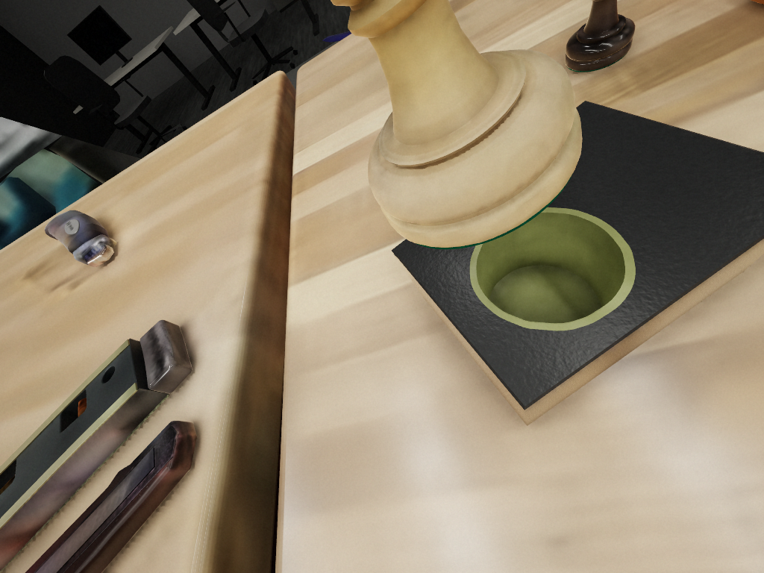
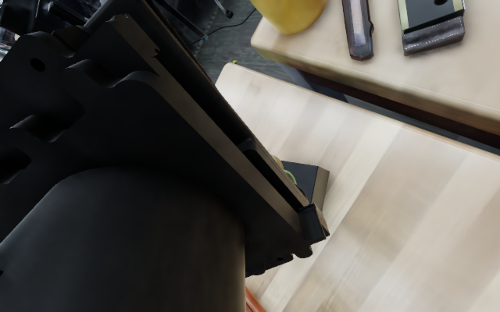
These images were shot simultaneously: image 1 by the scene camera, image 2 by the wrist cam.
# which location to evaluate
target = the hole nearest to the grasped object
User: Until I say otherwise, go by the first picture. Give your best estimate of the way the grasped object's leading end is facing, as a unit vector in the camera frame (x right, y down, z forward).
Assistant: [0.52, 0.46, 0.72]
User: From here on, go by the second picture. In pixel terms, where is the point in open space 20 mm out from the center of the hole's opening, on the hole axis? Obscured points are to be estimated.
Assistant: [270, 184]
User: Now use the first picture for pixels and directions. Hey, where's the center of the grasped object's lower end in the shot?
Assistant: [469, 174]
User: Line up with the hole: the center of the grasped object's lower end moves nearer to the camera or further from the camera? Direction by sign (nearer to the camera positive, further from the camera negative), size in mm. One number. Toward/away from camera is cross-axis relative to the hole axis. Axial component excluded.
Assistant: -4
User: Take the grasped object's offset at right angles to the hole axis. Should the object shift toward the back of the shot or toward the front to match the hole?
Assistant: Toward the back
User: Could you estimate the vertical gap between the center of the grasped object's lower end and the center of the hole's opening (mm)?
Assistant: 37 mm
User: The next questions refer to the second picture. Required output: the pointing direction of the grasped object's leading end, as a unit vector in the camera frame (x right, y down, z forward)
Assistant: [0.48, 0.27, 0.83]
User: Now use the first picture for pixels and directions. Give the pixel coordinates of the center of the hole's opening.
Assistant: [542, 262]
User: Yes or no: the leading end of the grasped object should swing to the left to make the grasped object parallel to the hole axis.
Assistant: yes
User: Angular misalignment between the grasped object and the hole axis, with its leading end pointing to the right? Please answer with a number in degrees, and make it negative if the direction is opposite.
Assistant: 8
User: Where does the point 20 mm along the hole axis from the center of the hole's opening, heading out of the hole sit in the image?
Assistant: [545, 209]
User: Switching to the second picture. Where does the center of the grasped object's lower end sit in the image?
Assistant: [268, 171]
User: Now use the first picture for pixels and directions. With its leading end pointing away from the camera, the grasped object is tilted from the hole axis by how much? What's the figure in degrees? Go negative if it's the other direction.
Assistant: -1
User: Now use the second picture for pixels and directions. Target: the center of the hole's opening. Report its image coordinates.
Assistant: [280, 186]
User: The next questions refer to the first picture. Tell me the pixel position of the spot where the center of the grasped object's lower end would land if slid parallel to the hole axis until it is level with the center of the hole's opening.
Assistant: [493, 281]
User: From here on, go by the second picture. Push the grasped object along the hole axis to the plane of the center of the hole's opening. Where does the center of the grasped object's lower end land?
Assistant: [286, 175]
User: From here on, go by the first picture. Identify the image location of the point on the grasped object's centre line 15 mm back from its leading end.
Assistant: [433, 86]
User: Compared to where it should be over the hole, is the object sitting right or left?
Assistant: left
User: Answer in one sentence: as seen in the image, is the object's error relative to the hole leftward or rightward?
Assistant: Its error is leftward.
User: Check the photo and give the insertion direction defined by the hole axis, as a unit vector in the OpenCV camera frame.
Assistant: [0.41, 0.46, 0.79]
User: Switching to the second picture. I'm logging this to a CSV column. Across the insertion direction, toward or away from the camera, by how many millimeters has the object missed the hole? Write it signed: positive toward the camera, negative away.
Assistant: 4
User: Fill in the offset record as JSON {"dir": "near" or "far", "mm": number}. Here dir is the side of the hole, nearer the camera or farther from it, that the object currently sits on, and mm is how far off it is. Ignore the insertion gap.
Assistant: {"dir": "near", "mm": 4}
